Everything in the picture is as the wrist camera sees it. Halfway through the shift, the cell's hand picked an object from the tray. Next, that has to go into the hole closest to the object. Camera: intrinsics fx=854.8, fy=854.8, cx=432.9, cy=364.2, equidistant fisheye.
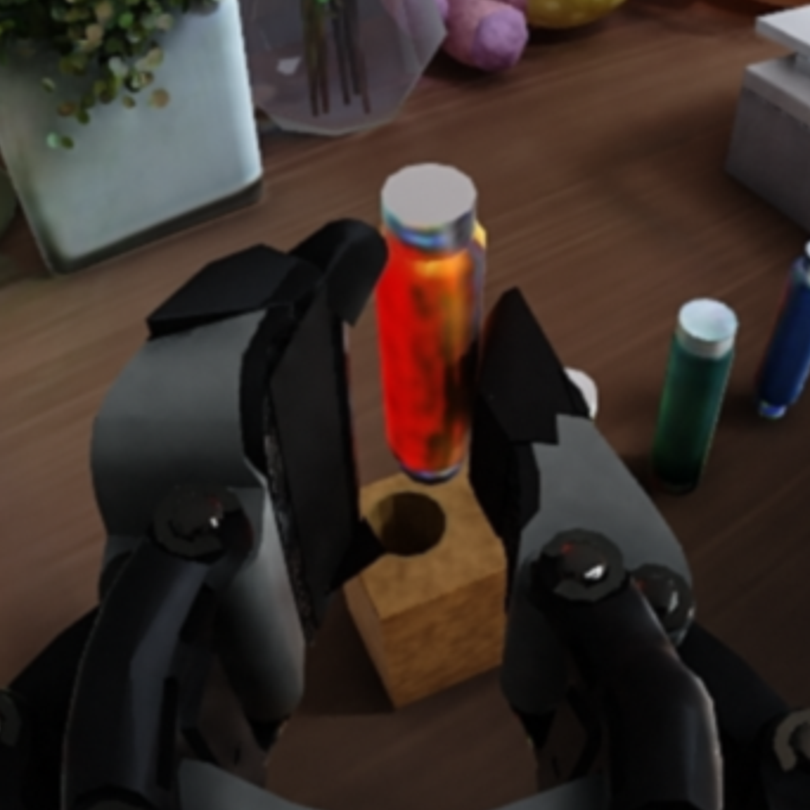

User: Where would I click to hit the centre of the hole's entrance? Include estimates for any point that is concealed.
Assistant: (406, 523)

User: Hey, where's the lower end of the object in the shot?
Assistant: (430, 457)

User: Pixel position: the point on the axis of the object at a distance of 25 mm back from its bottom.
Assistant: (430, 374)

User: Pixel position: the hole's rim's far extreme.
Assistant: (405, 491)

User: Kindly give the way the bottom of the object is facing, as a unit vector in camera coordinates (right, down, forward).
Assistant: [0.00, 0.62, 0.79]

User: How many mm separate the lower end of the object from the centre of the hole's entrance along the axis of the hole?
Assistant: 22 mm

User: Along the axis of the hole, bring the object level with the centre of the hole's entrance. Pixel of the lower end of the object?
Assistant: (433, 521)

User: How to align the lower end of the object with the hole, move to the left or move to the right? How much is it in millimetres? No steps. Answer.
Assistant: 5 mm left

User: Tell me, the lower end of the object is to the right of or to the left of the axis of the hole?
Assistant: Right

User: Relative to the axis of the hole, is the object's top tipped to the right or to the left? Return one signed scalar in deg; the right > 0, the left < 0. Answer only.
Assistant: 1

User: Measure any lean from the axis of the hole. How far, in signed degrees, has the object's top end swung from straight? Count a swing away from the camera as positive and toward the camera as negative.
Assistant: -6°
